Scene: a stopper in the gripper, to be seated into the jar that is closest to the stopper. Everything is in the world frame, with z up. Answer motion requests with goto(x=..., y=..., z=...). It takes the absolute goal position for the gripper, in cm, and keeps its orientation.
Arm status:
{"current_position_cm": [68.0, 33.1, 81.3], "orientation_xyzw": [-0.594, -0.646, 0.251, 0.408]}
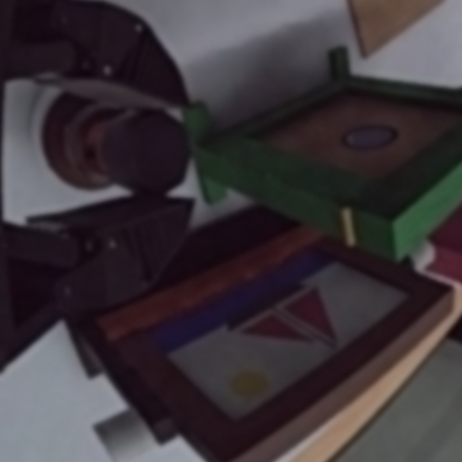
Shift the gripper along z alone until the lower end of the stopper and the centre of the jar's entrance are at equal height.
goto(x=68.0, y=33.1, z=80.3)
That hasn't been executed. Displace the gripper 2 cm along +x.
goto(x=70.0, y=33.1, z=81.3)
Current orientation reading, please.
[-0.594, -0.646, 0.251, 0.408]
